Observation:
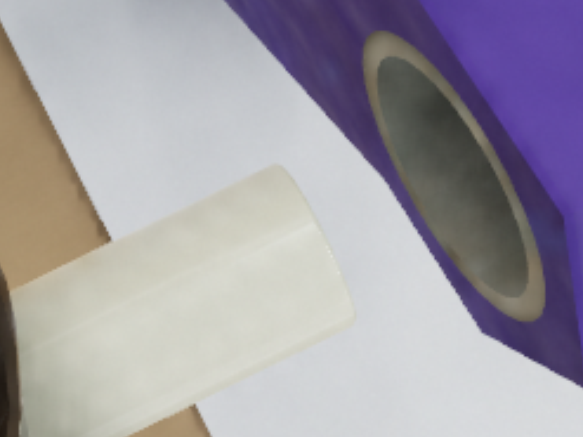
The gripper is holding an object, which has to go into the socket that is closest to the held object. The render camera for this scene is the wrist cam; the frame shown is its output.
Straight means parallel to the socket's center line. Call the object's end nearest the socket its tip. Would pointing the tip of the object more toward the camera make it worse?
Yes
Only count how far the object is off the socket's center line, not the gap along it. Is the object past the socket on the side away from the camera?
Yes
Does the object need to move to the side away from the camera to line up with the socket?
No
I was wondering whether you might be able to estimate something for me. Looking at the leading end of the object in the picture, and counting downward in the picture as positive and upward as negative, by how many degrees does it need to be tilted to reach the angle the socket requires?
-3°
